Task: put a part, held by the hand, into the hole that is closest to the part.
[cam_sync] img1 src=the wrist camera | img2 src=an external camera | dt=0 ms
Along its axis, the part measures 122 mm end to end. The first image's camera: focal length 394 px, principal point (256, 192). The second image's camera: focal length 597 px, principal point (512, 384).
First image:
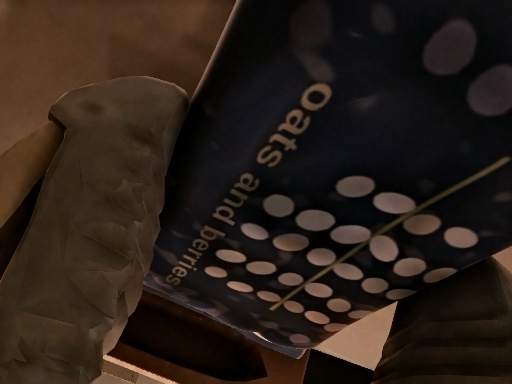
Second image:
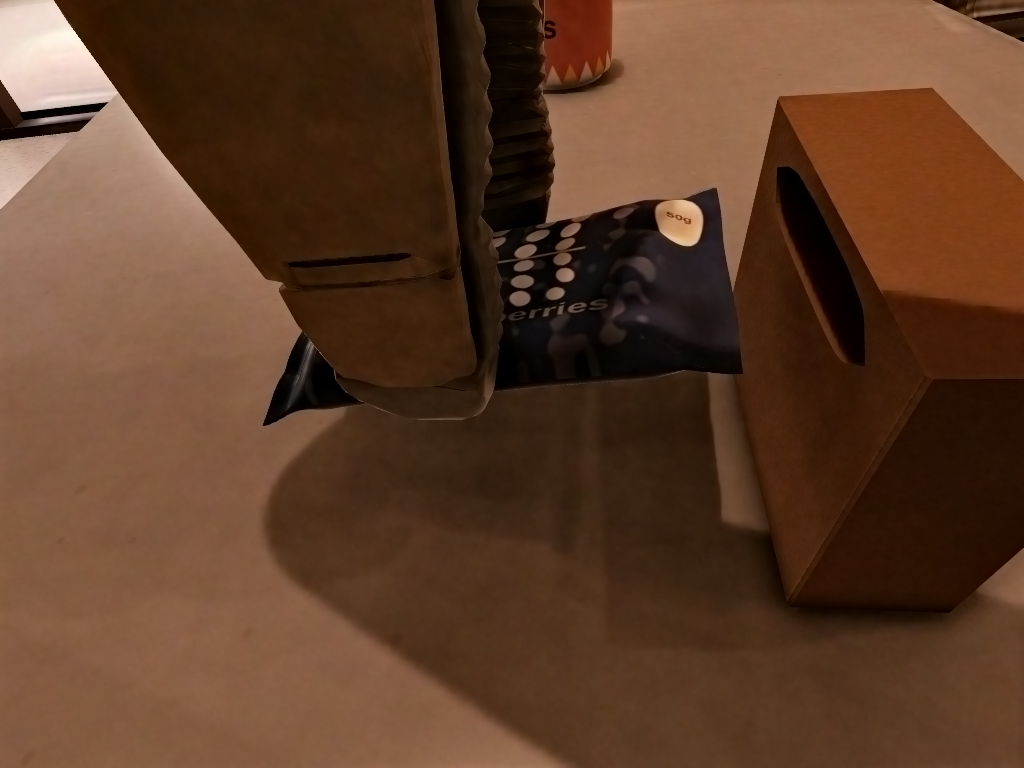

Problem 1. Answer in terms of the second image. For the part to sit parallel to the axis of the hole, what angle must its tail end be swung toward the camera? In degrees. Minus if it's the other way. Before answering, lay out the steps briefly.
If it were straight, the part would be seen about 77° from end-on
It's seen about 88° from end-on
Its tail end leans 88 - 77 = 11° away from the camera, so its leading end points toward the camera
So: 11
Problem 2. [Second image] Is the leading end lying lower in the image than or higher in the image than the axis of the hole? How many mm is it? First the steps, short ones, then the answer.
Leading end at (730, 265), hole at (812, 251)
Gap along the axis ≈ 15.0 mm
Pushed straight in, it lands at (800, 263)
Its miss has a component of 11.5 px down in the image
Scale that way ≈ 4.73 px/mm
Offset = 11.5 / 4.73 = 2.4 mm
So: 2.4 mm lower
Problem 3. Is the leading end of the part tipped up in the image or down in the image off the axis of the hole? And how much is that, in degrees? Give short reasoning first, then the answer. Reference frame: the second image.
Leading end at (730, 265)
50 mm back along its center line: (520, 295)
If it were straight, that would be at (510, 270)
The difference has a component of 26.3 px down in the image
At about 4.16 px/mm, that's 26.3 / 4.16 = 6.3 mm
Its tail end leans asin(6.3 / 50) = 7° that way, so its leading end points up in the image
So: 7 degrees up
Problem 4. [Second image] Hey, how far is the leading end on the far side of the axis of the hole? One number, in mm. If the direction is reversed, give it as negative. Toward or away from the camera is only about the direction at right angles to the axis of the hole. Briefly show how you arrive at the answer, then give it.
Leading end at (730, 265), hole at (812, 251)
Gap along the axis ≈ 15.0 mm
Pushed straight in, it lands at (800, 263)
Its miss has a component of 11.4 px away from the camera
Scale that way ≈ 1.7 px/mm
Offset = 11.4 / 1.7 = 6.7 mm
So: 6.7
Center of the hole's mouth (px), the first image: (176, 335)
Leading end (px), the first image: (203, 316)
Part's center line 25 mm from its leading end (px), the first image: (237, 286)
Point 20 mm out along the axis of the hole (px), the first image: (186, 328)
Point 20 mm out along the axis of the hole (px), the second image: (714, 254)
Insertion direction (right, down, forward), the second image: [0.99, 0.00, -0.12]
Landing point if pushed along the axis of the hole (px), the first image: (194, 322)
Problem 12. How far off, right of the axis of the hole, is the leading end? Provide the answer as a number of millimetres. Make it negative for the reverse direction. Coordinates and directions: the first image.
5.8
